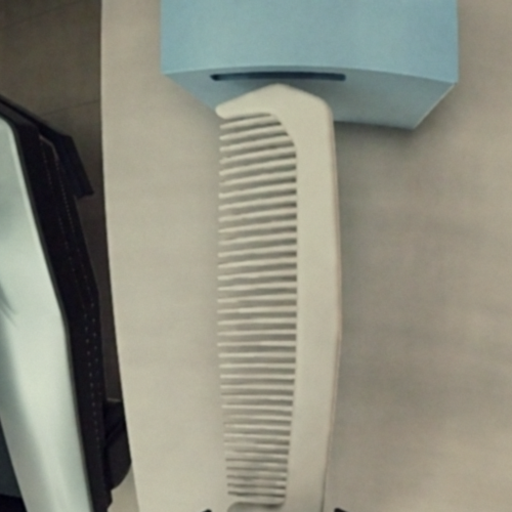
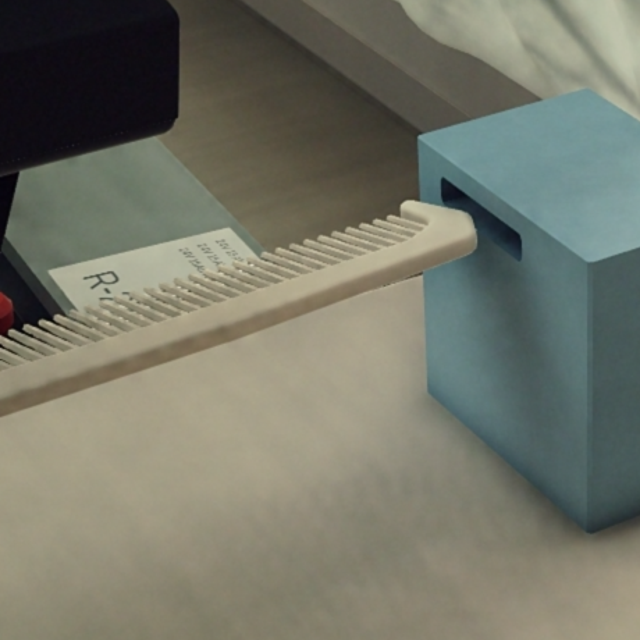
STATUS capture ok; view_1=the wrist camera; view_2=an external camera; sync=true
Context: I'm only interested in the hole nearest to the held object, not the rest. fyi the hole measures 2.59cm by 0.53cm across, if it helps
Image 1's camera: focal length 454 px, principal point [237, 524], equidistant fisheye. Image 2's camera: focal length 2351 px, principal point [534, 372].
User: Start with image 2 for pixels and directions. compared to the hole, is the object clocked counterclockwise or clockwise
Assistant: counterclockwise

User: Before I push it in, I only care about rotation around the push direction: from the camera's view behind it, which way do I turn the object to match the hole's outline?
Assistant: Clockwise
